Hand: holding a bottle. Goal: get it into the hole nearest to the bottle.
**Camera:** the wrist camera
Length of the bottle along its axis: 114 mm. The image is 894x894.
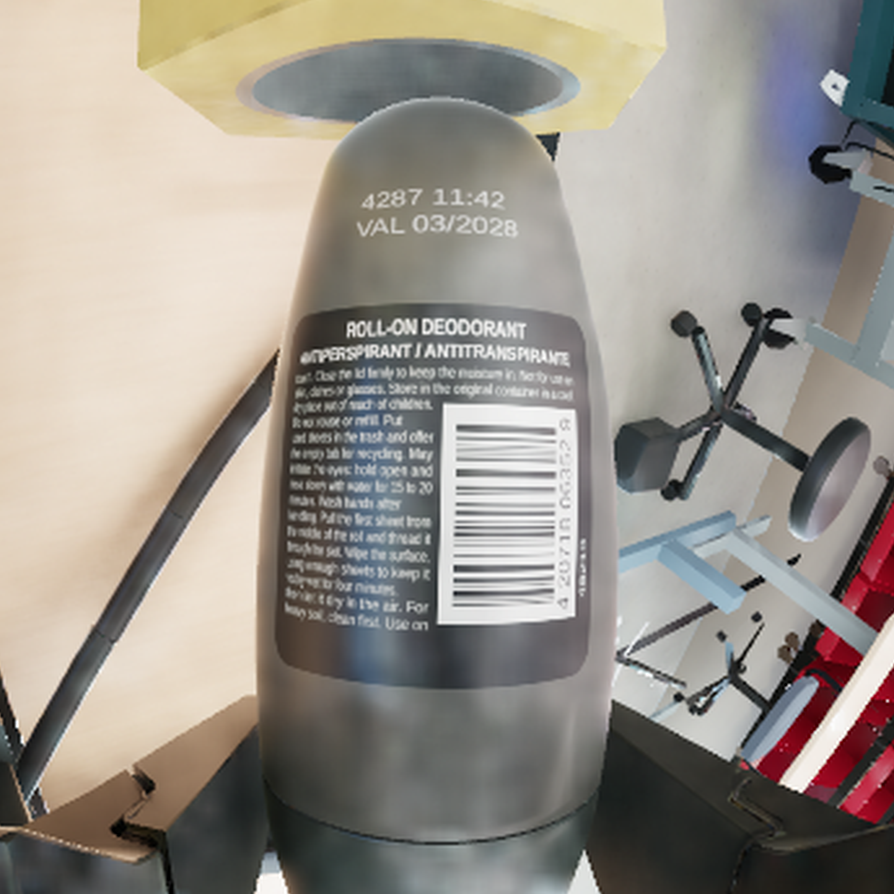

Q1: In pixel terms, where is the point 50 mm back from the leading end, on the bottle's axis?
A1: (438, 497)
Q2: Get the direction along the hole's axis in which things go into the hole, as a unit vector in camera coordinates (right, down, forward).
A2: [-0.01, -0.94, -0.35]
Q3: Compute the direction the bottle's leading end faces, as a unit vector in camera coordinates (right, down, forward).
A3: [0.01, -0.98, -0.20]
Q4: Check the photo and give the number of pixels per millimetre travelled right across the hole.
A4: 8.6
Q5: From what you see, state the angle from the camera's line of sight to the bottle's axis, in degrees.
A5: 64°
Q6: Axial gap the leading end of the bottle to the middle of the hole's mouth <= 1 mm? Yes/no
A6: Yes
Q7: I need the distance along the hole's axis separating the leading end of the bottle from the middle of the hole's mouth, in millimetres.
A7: 0.6 mm
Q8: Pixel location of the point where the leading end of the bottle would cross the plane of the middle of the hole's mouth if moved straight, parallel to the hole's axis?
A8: (438, 103)
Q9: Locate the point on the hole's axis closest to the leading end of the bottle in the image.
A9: (406, 93)
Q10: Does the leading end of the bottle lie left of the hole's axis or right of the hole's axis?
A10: Right
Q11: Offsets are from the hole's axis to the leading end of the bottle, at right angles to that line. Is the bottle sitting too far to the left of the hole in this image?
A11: No
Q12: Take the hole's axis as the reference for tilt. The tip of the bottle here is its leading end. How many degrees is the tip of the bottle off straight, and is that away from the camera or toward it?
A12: 9°, away from the camera
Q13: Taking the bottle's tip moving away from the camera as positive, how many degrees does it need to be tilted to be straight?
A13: -9°
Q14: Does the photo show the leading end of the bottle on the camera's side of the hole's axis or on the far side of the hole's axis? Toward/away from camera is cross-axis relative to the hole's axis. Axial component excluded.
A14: Far side
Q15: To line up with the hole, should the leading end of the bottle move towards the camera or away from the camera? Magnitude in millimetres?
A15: Towards, 6.0 mm
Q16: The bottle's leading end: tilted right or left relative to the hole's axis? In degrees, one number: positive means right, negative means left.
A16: 0
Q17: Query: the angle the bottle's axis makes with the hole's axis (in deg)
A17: 9°
